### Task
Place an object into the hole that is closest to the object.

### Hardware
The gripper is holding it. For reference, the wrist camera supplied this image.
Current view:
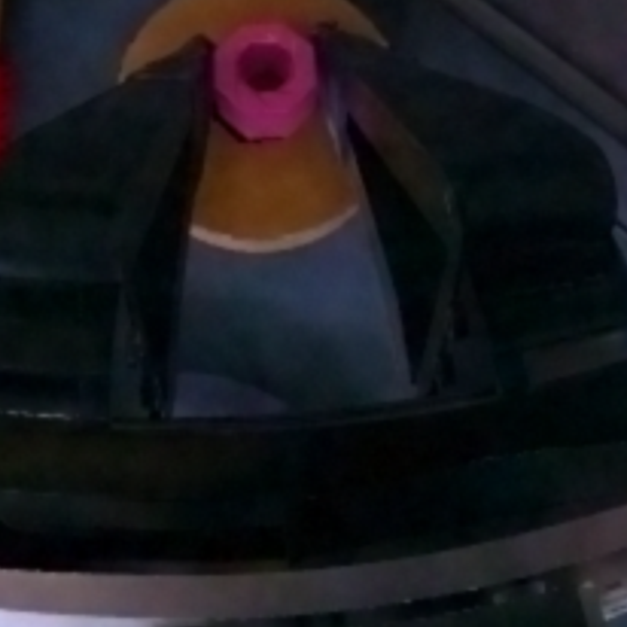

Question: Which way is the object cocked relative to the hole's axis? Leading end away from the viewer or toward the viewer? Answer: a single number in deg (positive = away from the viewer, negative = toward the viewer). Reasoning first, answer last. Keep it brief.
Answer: Leading end at x=265, y=95
10 mm back along its center line: x=265, y=73
If it were straight, that would be at x=265, y=77
The difference has a component of 4.1 px away from the viewer
At about 4.59 px/mm, that's 4.1 / 4.59 = 0.9 mm
Its tail end leans asin(0.9 / 10) = 5° that way, so its leading end points toward the viewer
So: -5
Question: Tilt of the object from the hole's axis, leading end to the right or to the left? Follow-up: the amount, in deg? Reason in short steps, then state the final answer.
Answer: Leading end at x=265, y=95
10 mm back along its center line: x=265, y=73
If it were straight, that would be at x=265, y=77
The difference has a component of 0.3 px to the left
At about 4.99 px/mm, that's 0.3 / 4.99 = 0.1 mm
Its tail end leans asin(0.1 / 10) = 1° that way, so its leading end points to the right
So: Right, 1 degree
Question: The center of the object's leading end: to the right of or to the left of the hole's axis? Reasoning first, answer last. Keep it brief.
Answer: Leading end at x=265, y=95, hole at x=257, y=96
Gap along the axis ≈ 3.2 mm
Pushed straight in, it lands at x=266, y=100
Its miss has a component of 8.3 px to the right
Scale that way ≈ 4.6 px/mm
Offset = 8.3 / 4.6 = 1.8 mm
So: Right
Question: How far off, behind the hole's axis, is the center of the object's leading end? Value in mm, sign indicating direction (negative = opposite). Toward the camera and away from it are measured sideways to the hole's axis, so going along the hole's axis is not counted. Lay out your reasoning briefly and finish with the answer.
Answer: Leading end at x=265, y=95, hole at x=257, y=96
Gap along the axis ≈ 3.2 mm
Pushed straight in, it lands at x=266, y=100
Its miss has a component of 4.5 px toward the viewer
Scale that way ≈ 4.28 px/mm
Offset = 4.5 / 4.28 = 1.1 mm
So: -1.1
